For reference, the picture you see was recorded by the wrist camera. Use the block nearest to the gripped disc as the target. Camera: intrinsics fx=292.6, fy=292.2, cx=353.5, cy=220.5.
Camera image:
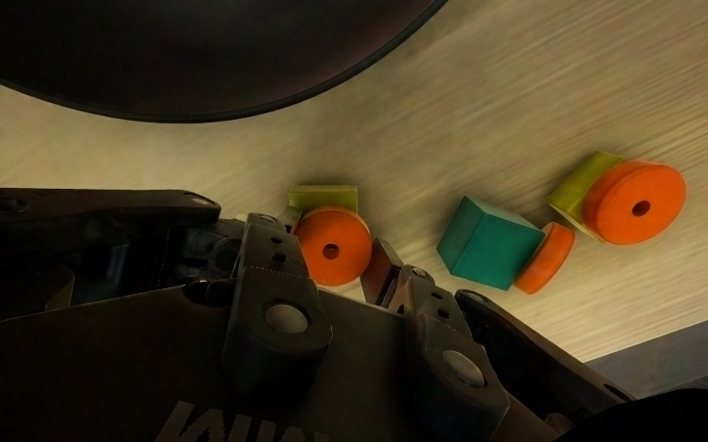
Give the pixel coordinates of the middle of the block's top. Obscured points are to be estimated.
[324, 222]
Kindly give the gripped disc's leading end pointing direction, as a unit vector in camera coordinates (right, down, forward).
[-0.03, -0.33, 0.94]
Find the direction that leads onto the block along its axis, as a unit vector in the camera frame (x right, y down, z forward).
[-0.03, -0.41, 0.91]
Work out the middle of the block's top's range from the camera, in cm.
14.0 cm
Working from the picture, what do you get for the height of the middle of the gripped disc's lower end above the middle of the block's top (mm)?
3.8
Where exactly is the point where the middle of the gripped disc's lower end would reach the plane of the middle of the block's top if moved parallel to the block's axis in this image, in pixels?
[332, 238]
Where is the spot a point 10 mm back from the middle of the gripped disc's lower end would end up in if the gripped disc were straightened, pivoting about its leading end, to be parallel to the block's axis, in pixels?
[331, 252]
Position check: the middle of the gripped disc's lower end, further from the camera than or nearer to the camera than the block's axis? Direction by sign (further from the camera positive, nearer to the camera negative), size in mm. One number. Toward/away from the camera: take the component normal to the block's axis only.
+8.1
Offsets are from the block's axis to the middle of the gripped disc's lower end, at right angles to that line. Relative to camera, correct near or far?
Near
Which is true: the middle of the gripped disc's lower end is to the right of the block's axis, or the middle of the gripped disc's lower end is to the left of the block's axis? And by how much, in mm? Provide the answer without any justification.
4.7 mm right
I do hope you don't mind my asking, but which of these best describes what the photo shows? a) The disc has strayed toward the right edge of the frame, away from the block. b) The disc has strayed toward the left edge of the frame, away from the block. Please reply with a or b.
a
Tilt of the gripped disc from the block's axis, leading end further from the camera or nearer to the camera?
Further
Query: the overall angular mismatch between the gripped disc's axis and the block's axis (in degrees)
5
